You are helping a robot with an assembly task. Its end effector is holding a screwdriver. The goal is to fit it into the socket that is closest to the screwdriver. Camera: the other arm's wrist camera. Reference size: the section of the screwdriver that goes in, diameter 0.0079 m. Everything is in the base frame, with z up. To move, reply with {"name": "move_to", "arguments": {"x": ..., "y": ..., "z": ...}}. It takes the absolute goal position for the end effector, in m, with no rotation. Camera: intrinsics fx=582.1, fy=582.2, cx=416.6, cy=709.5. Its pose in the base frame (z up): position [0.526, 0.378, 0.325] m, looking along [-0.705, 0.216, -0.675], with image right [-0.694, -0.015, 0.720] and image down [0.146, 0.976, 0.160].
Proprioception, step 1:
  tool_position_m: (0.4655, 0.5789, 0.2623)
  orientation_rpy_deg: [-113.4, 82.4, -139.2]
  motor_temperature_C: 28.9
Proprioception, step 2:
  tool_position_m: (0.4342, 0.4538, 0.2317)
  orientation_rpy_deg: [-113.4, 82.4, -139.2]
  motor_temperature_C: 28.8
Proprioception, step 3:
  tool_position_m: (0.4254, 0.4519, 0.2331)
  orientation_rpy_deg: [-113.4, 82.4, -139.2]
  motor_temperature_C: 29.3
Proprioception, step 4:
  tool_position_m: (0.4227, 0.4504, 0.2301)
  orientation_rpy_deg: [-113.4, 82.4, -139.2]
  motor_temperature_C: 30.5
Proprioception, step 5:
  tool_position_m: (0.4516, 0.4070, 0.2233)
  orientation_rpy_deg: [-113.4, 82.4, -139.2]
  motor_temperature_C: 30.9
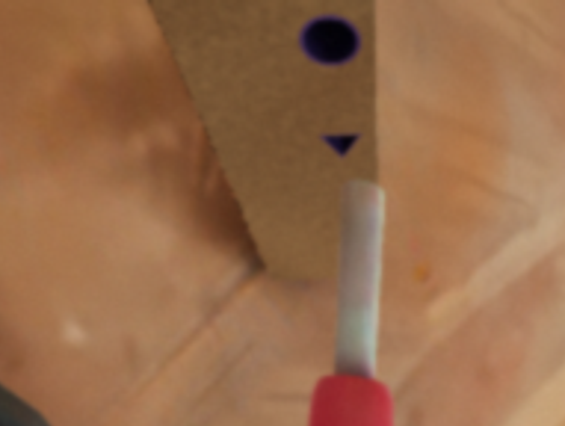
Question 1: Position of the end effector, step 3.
(0.4254, 0.4519, 0.2331)
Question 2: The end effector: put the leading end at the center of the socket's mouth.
{"name": "move_to", "arguments": {"x": 0.4570, "y": 0.3871, "z": 0.2214}}
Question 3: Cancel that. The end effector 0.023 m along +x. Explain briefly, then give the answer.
Now at (0.4516, 0.4070, 0.2233)
Move by (0.0230, 0.0000, 0.0000)
x: 0.4516 + 0.0230 = 0.4746
y: 0.4070 + 0.0000 = 0.4070
z: 0.2233 + 0.0000 = 0.2233
Final answer: {"name": "move_to", "arguments": {"x": 0.4746, "y": 0.4070, "z": 0.2233}}
